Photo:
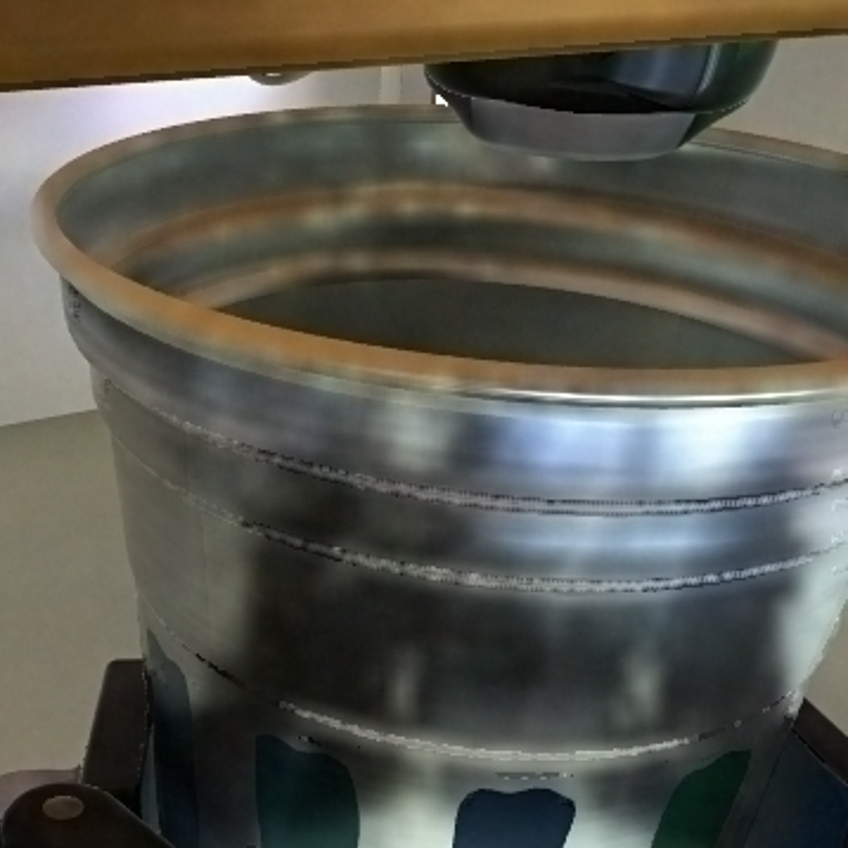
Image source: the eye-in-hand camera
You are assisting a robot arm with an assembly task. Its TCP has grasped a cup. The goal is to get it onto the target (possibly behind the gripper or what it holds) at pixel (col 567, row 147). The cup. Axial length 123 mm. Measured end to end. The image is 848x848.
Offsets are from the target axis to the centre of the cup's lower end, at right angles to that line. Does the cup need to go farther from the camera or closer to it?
Closer to the camera, by 3.0 mm.
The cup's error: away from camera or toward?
Away from the camera.
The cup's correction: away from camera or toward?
Toward the camera.
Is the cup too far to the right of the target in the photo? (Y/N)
N
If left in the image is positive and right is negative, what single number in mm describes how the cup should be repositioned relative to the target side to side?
-4.6 mm
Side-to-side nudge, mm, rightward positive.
4.6 mm
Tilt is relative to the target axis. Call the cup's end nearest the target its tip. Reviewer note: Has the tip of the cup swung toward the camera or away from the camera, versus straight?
The tip has swung 4.4° away from the camera.
